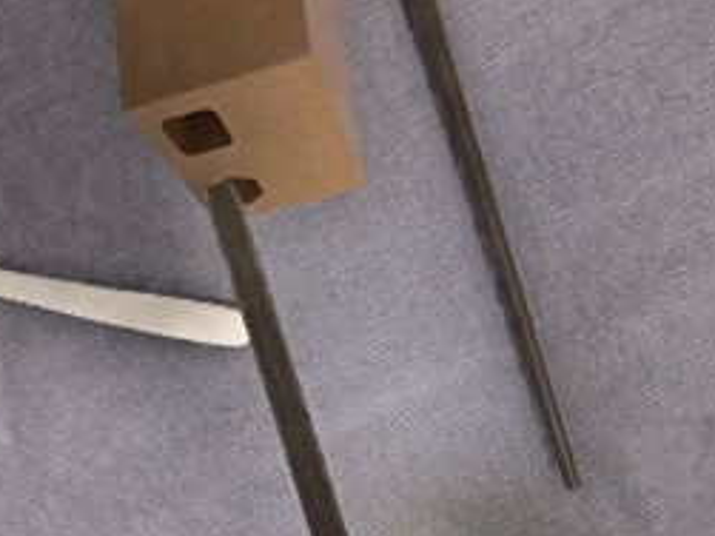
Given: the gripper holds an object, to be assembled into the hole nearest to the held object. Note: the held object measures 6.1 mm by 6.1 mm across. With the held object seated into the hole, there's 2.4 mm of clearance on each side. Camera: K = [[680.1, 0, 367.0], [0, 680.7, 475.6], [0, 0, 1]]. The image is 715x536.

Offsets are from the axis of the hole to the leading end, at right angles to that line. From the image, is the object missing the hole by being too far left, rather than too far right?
No
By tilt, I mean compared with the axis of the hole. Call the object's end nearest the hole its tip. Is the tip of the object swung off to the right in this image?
No.
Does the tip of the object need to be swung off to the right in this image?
Yes.
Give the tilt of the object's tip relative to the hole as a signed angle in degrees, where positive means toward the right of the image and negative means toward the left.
-10°
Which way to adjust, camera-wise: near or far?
Near.
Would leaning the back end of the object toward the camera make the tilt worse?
Yes
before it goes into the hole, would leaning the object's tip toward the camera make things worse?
no
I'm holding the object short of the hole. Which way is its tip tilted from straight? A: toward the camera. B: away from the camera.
B
